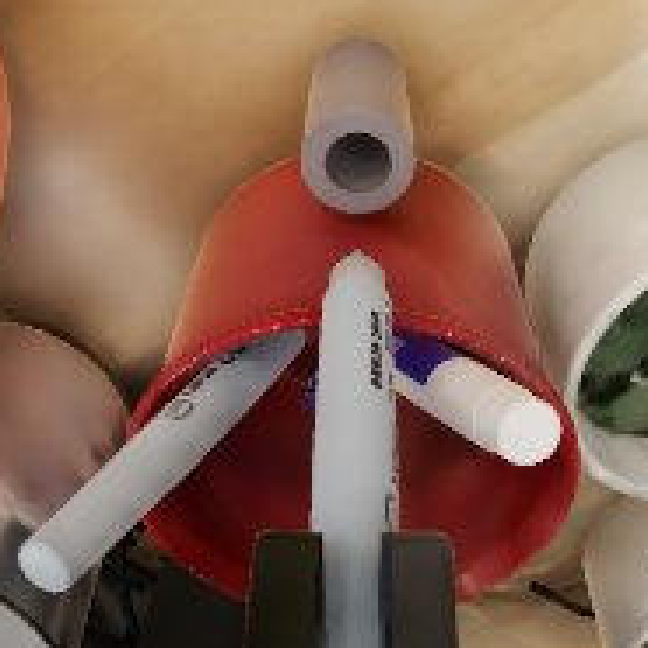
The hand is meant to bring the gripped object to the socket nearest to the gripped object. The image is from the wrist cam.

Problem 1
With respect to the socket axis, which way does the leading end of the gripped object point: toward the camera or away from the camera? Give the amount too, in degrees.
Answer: Toward, 2°
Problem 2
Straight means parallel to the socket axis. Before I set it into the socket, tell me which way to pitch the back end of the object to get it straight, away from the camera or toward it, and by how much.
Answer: Toward the camera by 2°
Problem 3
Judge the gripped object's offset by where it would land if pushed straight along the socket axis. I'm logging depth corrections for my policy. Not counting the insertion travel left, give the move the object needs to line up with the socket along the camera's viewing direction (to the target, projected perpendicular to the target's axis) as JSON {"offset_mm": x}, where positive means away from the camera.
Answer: {"offset_mm": -4.1}
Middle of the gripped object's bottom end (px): (357, 251)
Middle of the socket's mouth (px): (358, 163)
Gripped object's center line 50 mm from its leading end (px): (355, 470)
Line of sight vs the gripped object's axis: 33°
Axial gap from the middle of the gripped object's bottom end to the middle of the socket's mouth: 0.0266 m
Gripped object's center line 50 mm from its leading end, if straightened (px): (357, 458)
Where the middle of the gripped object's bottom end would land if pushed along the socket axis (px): (358, 182)
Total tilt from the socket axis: 2°
